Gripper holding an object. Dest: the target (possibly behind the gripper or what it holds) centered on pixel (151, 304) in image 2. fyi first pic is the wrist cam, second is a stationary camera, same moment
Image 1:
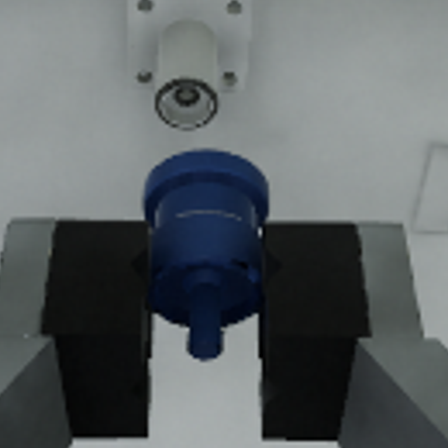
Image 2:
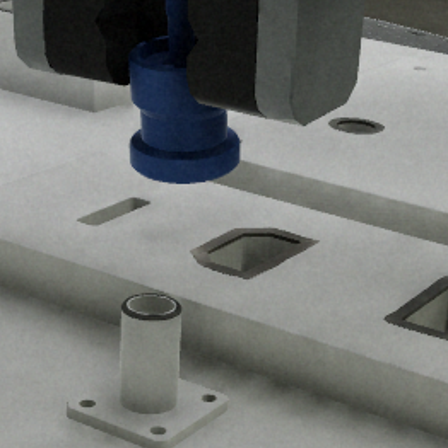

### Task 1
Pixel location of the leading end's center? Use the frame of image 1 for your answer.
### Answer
(206,190)
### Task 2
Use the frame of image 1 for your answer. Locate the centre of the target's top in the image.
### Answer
(186,106)
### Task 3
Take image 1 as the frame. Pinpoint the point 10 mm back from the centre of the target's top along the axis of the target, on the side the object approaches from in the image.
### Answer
(185,154)
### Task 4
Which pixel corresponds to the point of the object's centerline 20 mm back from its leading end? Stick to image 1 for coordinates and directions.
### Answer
(205,334)
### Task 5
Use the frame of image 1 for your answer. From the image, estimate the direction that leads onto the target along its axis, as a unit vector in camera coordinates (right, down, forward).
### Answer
[-0.01, -0.73, 0.69]
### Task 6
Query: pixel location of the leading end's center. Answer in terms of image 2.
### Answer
(185,162)
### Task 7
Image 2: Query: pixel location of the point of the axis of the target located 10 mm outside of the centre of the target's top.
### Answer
(153,236)
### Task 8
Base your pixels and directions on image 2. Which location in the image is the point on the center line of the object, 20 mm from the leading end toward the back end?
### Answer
(180,11)
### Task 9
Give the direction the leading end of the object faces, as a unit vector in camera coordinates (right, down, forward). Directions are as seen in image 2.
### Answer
[0.01, 0.83, 0.55]
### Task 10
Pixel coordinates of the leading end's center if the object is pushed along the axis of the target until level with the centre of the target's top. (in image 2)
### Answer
(179,302)
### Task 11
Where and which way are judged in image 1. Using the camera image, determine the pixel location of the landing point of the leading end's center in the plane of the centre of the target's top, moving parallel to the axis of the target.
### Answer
(206,87)
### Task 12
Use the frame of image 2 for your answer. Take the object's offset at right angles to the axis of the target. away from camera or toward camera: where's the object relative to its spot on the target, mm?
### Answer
away from camera, 1 mm
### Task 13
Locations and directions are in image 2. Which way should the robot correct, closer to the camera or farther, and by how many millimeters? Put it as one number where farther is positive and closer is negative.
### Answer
-1 mm
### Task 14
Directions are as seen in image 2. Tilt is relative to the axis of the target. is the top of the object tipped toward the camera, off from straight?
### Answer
yes
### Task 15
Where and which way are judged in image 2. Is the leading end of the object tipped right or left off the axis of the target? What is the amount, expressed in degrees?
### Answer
Right, 4°
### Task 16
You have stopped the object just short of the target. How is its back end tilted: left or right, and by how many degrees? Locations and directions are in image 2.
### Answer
Left, 4°
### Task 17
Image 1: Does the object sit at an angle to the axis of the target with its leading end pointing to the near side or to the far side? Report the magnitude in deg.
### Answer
Near side, 7°
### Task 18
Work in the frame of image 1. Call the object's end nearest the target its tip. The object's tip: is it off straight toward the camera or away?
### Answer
Toward, by 7°.
